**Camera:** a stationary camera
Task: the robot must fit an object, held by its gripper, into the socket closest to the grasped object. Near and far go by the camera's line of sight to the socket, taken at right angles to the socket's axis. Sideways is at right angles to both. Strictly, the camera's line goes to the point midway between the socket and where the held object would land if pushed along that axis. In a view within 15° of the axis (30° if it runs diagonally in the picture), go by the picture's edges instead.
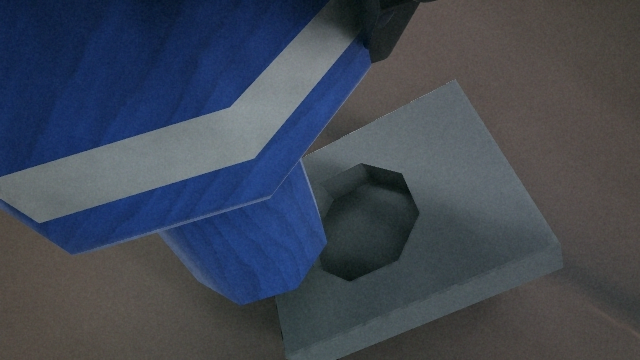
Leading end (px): [259, 240]
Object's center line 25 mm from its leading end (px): [226, 181]
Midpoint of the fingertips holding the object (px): [182, 71]
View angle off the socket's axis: 34°
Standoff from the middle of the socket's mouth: 18.4 mm
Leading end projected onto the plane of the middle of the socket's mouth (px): [292, 264]
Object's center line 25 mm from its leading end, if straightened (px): [200, 196]

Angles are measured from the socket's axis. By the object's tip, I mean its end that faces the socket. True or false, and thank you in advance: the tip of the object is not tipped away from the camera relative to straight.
False

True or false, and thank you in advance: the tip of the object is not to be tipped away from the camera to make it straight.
True

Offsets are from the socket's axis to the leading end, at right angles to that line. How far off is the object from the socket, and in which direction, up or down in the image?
22.1 mm down

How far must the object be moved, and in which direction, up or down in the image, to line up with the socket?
22.1 mm up

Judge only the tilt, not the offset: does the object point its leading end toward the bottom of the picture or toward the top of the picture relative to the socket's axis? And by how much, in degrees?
Down, 15°

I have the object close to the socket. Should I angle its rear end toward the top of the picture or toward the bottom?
Bottom

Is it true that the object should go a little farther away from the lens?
No

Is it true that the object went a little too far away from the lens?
Yes
